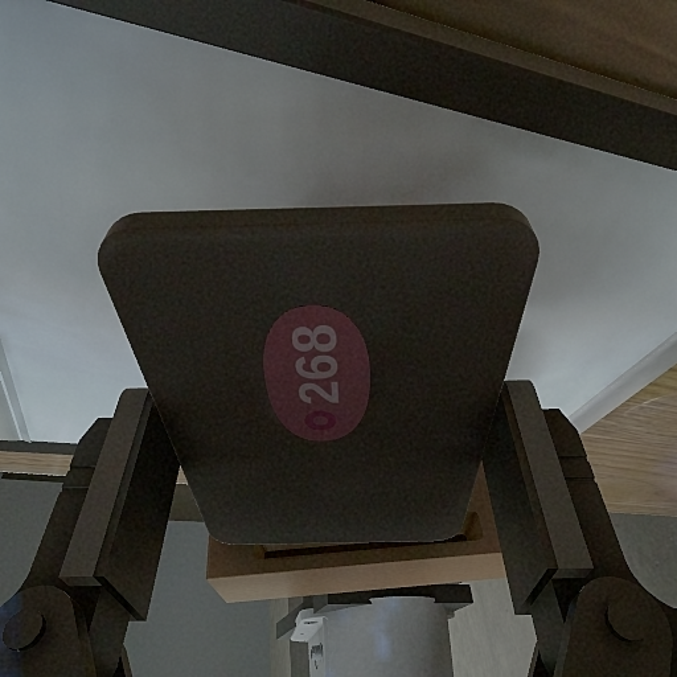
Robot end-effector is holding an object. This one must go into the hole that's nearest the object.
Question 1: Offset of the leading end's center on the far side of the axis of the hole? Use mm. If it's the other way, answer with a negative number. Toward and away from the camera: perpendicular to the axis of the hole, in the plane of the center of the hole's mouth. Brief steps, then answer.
Leading end at [336, 532], hole at [368, 535]
Gap along the axis ≈ 14.5 mm
Pushed straight in, it lands at [337, 548]
Its miss has a component of 13.9 px towards the camera
Scale that way ≈ 3.5 px/mm
Offset = 13.9 / 3.5 = 4.0 mm
Answer: -4.0
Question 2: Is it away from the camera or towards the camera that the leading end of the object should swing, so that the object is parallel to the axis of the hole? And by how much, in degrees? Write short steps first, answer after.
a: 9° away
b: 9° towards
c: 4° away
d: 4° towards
If it were straight, the object would be seen about 17° from end-on
It's seen about 26° from end-on
Its tail end leans 26 - 17 = 9° away from the camera, so its leading end points towards the camera
Answer: a
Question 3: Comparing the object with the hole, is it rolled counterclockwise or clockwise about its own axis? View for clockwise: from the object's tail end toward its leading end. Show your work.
Across its leading end, its midline runs from [225, 535] to [447, 530]
Matched to the hole, that would run from [224, 542] to [446, 523]
So it's rolled about 4° clockwise
Answer: clockwise
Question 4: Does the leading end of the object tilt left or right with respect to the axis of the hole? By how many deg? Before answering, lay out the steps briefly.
Leading end at [336, 532]
50 mm back along its center line: [328, 419]
If it were straight, that would be at [330, 452]
The difference has a component of 2.7 px left
At about 5.0 px/mm, that's 2.7 / 5.0 = 0.5 mm
Its tail end leans asin(0.5 / 50) = 1° that way, so its leading end points right
Answer: right, 1°
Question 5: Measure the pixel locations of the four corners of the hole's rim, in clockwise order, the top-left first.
[254, 530], [477, 511], [484, 539], [253, 559]
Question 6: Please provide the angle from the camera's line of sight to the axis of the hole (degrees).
17°
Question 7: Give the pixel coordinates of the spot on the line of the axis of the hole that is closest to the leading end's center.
[369, 518]
